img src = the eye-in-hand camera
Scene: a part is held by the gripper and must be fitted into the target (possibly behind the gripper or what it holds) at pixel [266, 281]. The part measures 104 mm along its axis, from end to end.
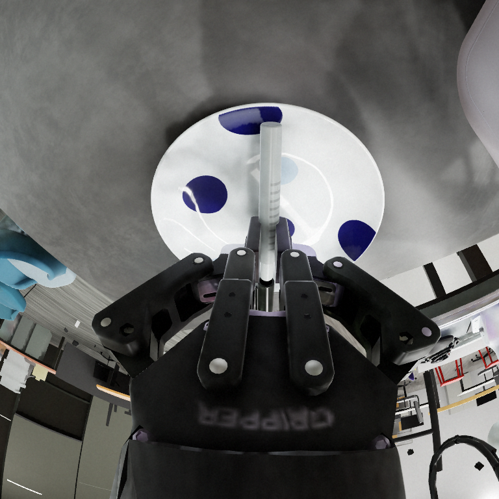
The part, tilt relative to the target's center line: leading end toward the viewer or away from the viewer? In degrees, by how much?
away, 5°

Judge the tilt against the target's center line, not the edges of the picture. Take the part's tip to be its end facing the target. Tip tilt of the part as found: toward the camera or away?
As found, the tip is tilted 5° away from the camera.

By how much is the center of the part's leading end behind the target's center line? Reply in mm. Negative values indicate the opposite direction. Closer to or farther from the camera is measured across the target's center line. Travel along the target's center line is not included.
0

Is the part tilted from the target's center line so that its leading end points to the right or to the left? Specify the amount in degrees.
0°

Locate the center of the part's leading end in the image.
(266, 276)

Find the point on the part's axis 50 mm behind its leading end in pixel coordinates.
(268, 218)

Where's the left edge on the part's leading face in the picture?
(260, 276)

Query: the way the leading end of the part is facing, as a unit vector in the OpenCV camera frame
[0.02, 0.73, 0.68]

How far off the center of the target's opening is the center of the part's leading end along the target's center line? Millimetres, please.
5 mm

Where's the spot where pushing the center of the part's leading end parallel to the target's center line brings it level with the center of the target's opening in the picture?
(266, 281)
